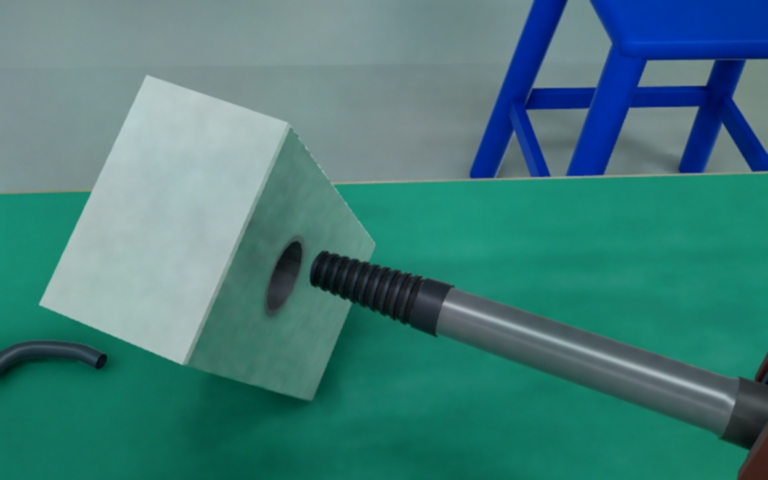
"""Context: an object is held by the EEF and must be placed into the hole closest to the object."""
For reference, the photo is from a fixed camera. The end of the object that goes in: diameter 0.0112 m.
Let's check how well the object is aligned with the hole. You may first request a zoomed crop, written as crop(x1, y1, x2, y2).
crop(250, 190, 490, 430)
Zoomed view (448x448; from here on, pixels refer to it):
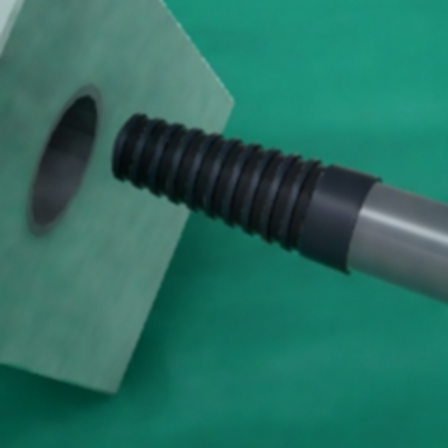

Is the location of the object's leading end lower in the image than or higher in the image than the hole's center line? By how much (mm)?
4.3 mm higher

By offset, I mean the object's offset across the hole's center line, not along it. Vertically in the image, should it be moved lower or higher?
Lower

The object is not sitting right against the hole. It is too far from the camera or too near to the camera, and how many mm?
Too near to the camera, by 5.3 mm.

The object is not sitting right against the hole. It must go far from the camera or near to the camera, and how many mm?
Far from the camera, by 5.3 mm.

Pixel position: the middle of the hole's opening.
[65, 160]

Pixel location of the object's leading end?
[121, 144]

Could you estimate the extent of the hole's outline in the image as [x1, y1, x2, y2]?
[32, 95, 96, 225]

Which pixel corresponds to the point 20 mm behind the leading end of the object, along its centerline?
[275, 196]

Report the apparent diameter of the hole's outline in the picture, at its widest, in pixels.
138

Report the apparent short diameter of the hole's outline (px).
44

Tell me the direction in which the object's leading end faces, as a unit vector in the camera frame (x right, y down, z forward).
[-0.92, -0.30, 0.26]

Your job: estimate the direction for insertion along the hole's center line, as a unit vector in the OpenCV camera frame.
[-0.91, -0.33, 0.23]

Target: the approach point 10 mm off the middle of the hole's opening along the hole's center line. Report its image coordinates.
[138, 188]

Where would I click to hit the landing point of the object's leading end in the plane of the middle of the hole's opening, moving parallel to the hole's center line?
[65, 122]

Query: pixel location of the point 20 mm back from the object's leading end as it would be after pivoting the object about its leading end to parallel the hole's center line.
[275, 201]
